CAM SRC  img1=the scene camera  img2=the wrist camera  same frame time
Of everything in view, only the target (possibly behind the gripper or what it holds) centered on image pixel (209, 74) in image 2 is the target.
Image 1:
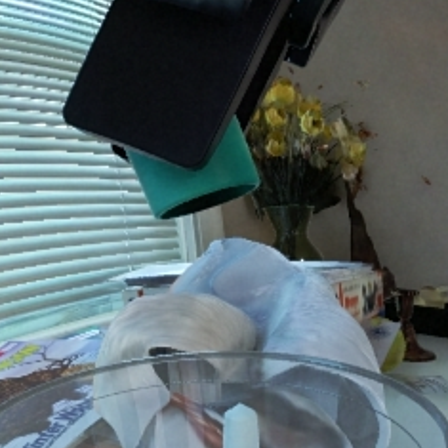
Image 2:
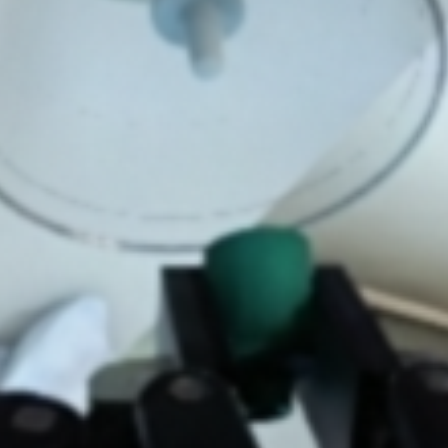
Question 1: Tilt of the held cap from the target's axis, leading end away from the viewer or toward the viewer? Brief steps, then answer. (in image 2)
If it were straight, the held cap would be seen about 55° from end-on
It's seen about 66° from end-on
Its back end leans 66 - 55 = 11° away from the viewer, so its leading end points toward the viewer
So: Toward
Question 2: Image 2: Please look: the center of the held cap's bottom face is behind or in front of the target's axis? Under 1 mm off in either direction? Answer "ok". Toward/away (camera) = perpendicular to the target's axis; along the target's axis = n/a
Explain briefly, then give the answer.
Image 2: leading end at x=255, y=246, target at x=209, y=74
Image 1: leading end at x=208, y=203, target at x=240, y=406
Let g be the gap along the axis, d the offset away from image 2's camera, and s the offset to the right in image 2
s ≈ 2.6 mm
In image 2 it looks 27.7 mm out along the axis: 0.71 g + 0.7 d - 0.01 s = 27.7
In image 1 it looks 32.7 mm out along the axis: 0.94 g - 0.06 d - 0.33 s = 32.7
Solving: g = 35.9 mm, d = 3.2 mm
So: Behind
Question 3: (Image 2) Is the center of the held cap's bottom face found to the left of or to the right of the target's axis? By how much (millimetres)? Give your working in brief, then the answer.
Leading end at x=255, y=246, target at x=209, y=74
Gap along the axis ≈ 35.9 mm
Pushed straight on, it lands at x=226, y=84
Its miss has a component of 14.6 px to the right
Scale that way ≈ 5.61 px/mm
Offset = 14.6 / 5.61 = 2.6 mm
So: Right, 2.6 mm
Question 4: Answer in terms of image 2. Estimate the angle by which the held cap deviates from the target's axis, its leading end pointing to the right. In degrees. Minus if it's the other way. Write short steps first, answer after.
Leading end at x=255, y=246
20 mm back along its center line: x=259, y=367
If it were straight, that would be at x=273, y=355
The difference has a component of 15.6 px to the left
At about 6.67 px/mm, that's 15.6 / 6.67 = 2.3 mm
Its back end leans asin(2.3 / 20) = 7° that way, so its leading end points to the right
So: 7
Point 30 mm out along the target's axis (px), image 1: x=228, y=238
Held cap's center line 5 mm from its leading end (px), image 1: x=197, y=175
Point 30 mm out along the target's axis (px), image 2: x=232, y=207
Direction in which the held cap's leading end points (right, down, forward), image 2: [0.05, -0.92, 0.39]
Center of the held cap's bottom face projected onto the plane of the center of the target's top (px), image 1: x=225, y=412
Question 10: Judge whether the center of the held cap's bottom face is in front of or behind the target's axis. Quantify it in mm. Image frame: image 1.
In front, 3.1 mm
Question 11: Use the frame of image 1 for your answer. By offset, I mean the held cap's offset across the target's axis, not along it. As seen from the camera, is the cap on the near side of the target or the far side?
near
